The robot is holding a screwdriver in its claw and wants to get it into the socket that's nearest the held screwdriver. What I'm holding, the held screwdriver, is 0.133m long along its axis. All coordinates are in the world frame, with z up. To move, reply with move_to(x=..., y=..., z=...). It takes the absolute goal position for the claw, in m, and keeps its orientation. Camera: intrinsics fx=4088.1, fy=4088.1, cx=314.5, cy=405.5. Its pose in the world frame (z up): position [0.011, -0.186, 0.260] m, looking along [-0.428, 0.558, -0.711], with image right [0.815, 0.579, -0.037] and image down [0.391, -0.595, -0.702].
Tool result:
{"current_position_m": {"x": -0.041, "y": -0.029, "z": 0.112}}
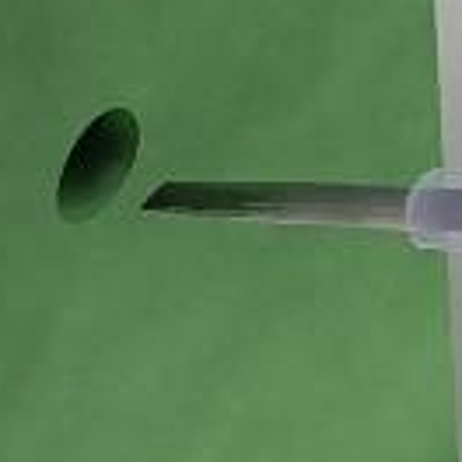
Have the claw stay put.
move_to(x=-0.041, y=-0.029, z=0.112)
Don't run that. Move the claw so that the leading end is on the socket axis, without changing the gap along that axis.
move_to(x=-0.041, y=-0.029, z=0.112)
